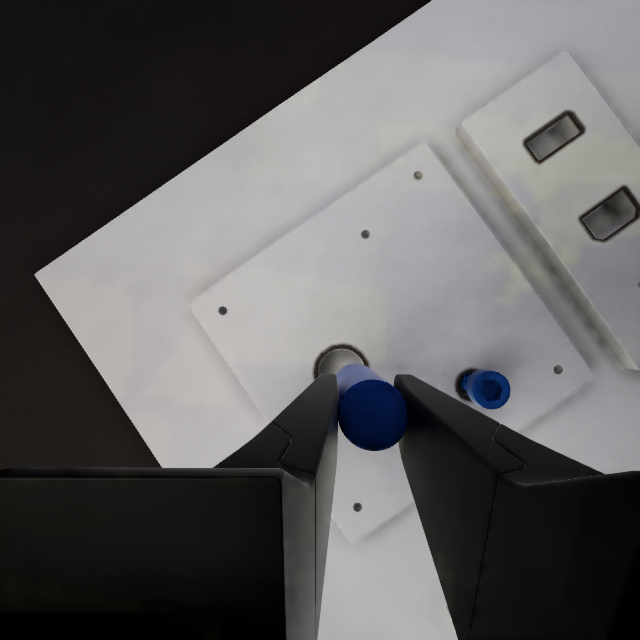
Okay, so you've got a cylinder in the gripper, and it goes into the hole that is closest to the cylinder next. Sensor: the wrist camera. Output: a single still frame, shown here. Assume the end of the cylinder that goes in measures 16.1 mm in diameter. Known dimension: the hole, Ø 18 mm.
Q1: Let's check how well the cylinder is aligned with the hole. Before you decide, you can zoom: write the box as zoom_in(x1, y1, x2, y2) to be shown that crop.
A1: zoom_in(280, 340, 410, 470)
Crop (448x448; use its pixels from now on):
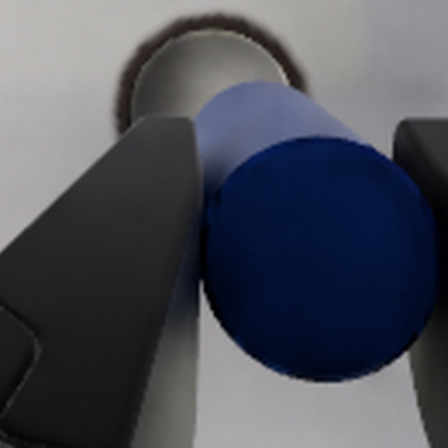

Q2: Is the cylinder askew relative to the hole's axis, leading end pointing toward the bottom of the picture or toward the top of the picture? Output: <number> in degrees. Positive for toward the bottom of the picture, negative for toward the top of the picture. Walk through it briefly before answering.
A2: Leading end at x=262, y=161
30 mm back along its center line: x=293, y=211
If it were straight, that would be at x=289, y=214
The difference has a component of 3.3 px toward the top of the picture
At about 13.01 px/mm, that's 3.3 / 13.01 = 0.3 mm
Its back end leans asin(0.3 / 30) = 1° that way, so its leading end points toward the bottom of the picture
Final answer: 1

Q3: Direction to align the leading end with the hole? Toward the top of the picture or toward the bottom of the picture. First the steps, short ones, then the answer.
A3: Leading end at x=262, y=161, hole at x=211, y=111
Gap along the axis ≈ 15.4 mm
Pushed straight in, it lands at x=252, y=142
Its miss has a component of 30.2 px toward the bottom of the picture
Scale that way ≈ 9.14 px/mm
Offset = 30.2 / 9.14 = 3.3 mm
Final answer: up

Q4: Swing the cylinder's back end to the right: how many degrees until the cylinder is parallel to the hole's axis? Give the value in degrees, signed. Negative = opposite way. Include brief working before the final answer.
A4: Leading end at x=262, y=161
30 mm back along its center line: x=293, y=211
If it were straight, that would be at x=289, y=214
The difference has a component of 4.3 px to the right
At about 12.97 px/mm, that's 4.3 / 12.97 = 0.3 mm
Its back end leans asin(0.3 / 30) = 1° that way, so its leading end points to the left
Final answer: -1

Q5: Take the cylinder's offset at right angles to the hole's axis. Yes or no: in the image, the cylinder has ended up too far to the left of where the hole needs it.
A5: No

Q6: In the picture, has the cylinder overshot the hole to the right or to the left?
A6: It has overshot to the right.
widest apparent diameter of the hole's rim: 165 px
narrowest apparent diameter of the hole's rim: 163 px
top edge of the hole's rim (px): x=211, y=28
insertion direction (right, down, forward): [0.02, 0.03, 1.00]
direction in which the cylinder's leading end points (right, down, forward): [0.01, 0.04, 1.00]
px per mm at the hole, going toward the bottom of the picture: 9.1
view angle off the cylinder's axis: 9°
